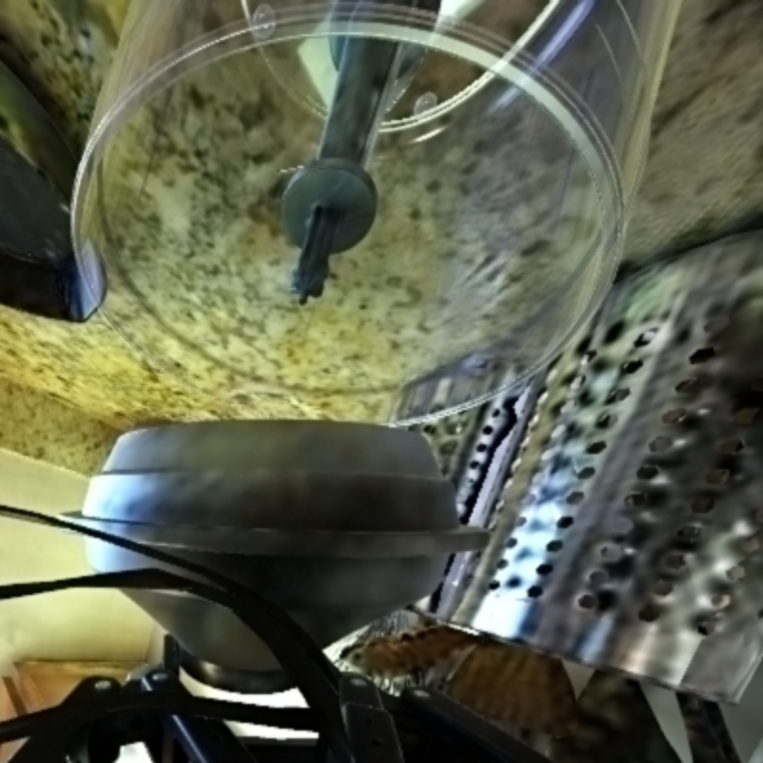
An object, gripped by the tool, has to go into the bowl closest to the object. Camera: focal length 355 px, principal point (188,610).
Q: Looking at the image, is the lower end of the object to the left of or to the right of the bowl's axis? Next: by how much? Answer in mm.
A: left, 1 mm

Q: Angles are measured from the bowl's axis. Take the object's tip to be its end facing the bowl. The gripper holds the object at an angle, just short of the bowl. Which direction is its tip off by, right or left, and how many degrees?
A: Left, 12 degrees

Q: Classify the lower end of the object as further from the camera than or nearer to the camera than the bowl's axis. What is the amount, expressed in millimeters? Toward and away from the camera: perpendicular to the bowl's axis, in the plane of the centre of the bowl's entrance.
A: further, 12 mm

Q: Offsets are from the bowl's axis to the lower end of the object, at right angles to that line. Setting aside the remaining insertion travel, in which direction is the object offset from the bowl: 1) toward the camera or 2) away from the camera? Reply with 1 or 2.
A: 2

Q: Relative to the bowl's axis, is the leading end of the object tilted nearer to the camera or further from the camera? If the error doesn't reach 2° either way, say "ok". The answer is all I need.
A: nearer

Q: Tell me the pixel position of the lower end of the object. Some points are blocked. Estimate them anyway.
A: (262,447)

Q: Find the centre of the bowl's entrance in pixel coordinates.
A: (295,336)

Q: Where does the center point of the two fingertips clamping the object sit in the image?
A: (236,651)

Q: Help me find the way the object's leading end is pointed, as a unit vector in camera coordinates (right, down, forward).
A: [0.03, -0.95, -0.31]

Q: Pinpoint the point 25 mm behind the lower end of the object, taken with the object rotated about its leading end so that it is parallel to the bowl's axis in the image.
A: (242,516)

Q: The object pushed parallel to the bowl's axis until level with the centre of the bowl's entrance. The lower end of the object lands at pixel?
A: (287,357)
